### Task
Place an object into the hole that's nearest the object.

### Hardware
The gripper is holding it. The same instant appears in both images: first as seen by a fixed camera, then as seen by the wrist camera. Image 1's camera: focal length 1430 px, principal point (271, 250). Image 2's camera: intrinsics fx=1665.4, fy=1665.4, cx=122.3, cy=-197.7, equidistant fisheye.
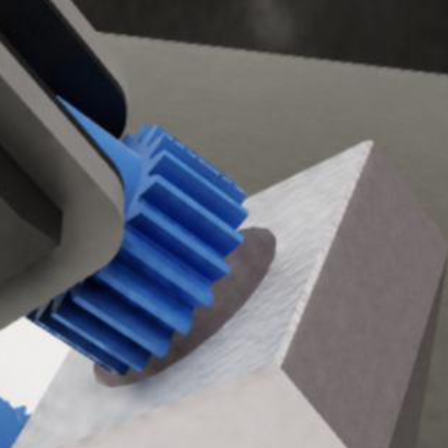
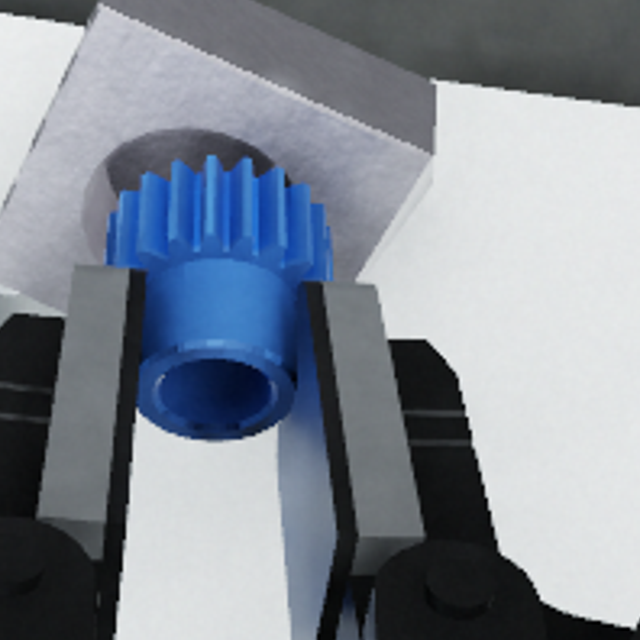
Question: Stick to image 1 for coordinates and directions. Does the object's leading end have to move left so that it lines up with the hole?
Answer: yes

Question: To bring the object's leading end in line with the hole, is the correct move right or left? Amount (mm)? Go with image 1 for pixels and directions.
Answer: 1.0 mm left

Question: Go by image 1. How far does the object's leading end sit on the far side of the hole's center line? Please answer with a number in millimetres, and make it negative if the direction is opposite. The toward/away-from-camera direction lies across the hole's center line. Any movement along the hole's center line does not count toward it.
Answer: -3.5

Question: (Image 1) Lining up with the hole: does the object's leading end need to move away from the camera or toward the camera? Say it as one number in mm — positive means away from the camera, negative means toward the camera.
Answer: 3.5

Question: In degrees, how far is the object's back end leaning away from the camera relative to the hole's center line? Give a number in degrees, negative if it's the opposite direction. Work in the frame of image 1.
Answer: -3

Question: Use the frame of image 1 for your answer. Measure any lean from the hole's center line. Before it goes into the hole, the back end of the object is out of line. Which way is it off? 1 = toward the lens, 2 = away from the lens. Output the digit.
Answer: 1

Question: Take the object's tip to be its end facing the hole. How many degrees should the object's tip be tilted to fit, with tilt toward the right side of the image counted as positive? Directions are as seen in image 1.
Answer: -15°

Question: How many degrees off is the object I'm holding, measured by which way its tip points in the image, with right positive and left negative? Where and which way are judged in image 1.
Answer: 15°
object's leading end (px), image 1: (173, 277)
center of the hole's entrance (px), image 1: (183, 304)
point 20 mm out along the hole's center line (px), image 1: (59, 156)
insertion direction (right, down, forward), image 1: [0.58, 0.73, 0.35]
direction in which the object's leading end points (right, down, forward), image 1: [0.74, 0.53, 0.41]
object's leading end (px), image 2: (218, 234)
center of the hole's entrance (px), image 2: (193, 225)
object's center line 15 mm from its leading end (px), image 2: (216, 350)
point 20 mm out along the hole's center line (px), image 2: (162, 341)
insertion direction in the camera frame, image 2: [0.18, -0.32, 0.93]
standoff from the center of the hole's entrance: 4.1 mm
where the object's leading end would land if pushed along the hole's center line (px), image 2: (223, 212)
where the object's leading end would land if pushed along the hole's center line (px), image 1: (198, 307)

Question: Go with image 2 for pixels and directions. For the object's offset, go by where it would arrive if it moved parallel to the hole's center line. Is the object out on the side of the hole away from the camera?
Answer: No
